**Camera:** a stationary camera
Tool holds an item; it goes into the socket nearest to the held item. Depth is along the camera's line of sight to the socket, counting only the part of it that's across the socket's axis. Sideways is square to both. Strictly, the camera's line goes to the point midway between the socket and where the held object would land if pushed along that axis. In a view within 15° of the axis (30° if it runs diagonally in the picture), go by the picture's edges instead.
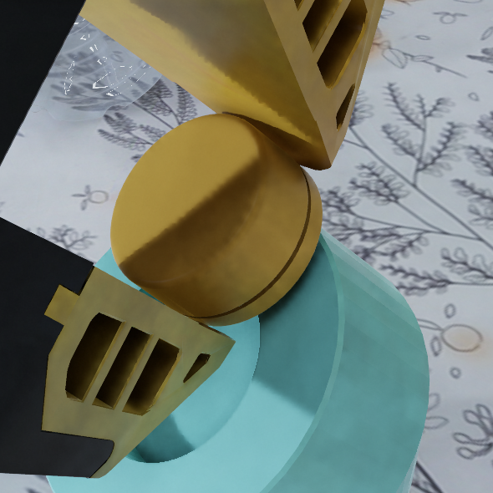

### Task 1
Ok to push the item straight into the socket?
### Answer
Not yet. Move the item 23 mm toward the bottom of the picture. Then guide it straight in.

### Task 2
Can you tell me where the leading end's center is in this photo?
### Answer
(240, 242)

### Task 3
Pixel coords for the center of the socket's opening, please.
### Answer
(169, 361)

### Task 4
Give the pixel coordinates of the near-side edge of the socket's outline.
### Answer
(236, 409)

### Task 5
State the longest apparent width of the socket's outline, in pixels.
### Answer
212 px

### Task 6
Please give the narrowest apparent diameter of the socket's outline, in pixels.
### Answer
150 px

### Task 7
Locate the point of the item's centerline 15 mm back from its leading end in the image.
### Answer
(185, 201)

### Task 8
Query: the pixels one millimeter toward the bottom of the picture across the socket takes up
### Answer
5.9

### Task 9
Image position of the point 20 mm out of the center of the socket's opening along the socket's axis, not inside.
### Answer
(90, 318)

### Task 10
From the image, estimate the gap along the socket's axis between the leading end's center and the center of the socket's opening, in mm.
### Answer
3 mm

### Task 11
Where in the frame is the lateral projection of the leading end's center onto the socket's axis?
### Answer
(158, 355)

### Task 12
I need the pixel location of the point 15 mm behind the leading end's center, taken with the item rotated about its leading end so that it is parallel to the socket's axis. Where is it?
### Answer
(184, 202)

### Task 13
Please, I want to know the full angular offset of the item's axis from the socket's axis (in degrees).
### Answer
1°
